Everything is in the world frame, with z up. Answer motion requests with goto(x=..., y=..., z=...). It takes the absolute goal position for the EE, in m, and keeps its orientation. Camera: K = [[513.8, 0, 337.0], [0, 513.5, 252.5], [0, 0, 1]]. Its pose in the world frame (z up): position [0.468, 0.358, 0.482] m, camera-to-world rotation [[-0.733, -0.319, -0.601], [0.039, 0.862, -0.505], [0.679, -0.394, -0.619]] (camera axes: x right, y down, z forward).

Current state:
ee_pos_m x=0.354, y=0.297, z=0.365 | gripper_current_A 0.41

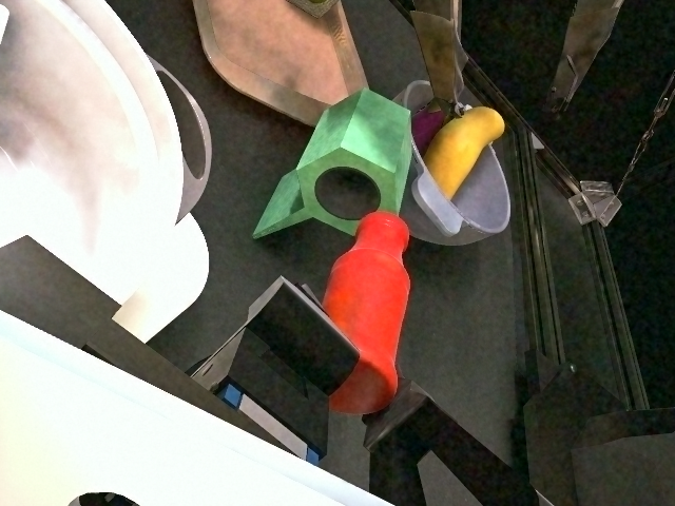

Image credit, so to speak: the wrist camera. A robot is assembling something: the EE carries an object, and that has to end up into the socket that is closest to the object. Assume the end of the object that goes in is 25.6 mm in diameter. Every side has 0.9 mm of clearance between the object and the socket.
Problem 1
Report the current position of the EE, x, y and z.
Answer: x=0.354, y=0.297, z=0.365
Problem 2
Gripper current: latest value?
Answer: 0.41 A
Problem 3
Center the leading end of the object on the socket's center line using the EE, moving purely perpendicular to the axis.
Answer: goto(x=0.367, y=0.292, z=0.352)
